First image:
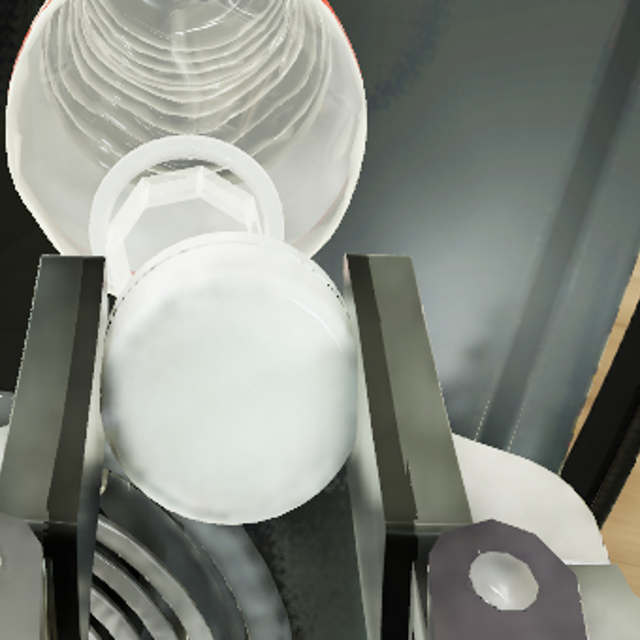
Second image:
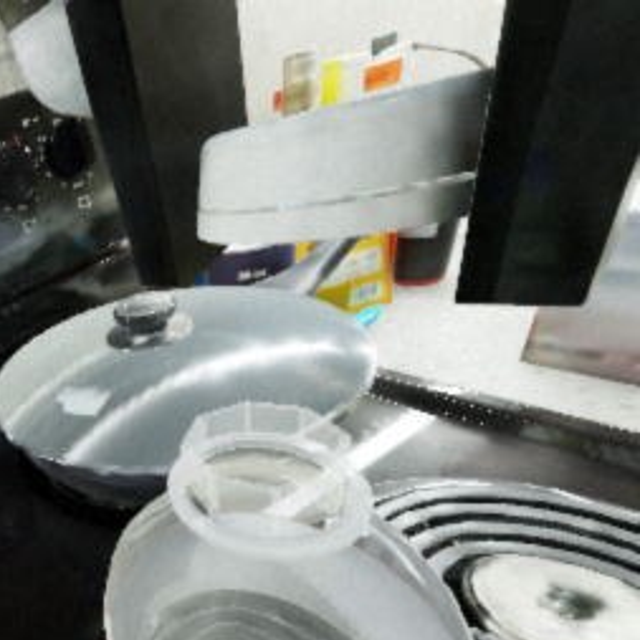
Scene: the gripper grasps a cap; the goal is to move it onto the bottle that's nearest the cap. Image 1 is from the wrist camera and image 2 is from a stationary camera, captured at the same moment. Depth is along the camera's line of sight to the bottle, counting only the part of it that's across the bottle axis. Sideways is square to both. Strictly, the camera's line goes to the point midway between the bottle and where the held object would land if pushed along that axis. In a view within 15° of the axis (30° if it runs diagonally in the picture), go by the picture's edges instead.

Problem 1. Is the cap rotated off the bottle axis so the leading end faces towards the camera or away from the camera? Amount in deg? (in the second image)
towards, 8 degrees
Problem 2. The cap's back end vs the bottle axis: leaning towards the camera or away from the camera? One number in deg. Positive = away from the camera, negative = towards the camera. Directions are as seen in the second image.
+8
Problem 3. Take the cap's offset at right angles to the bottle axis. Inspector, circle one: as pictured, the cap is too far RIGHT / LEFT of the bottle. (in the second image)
Right
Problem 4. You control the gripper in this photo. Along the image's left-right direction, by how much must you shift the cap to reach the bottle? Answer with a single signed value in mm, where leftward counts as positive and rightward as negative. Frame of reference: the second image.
+6.9 mm
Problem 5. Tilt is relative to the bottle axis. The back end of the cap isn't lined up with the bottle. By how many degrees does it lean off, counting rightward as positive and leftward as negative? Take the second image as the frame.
+2°
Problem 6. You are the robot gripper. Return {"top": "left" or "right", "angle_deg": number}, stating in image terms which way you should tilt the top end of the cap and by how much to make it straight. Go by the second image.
{"top": "left", "angle_deg": 2}
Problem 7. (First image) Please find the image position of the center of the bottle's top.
(187, 264)
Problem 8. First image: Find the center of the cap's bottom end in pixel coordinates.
(228, 352)
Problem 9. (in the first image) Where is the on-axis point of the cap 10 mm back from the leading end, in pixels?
(229, 393)
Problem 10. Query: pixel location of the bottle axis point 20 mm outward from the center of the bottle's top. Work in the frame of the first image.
(185, 344)
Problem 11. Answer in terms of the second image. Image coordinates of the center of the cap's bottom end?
(331, 218)
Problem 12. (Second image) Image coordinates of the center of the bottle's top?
(260, 441)
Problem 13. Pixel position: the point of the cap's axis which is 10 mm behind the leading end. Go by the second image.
(342, 120)
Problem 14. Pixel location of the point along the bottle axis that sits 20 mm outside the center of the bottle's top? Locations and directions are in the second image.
(260, 326)
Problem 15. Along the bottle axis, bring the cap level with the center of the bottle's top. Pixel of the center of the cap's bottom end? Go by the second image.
(314, 428)
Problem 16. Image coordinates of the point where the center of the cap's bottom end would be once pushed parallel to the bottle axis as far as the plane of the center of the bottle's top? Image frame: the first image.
(223, 224)
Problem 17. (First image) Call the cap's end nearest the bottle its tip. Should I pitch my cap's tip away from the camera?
No.
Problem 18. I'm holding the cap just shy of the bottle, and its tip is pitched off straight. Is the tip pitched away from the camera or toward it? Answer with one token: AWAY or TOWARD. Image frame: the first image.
AWAY
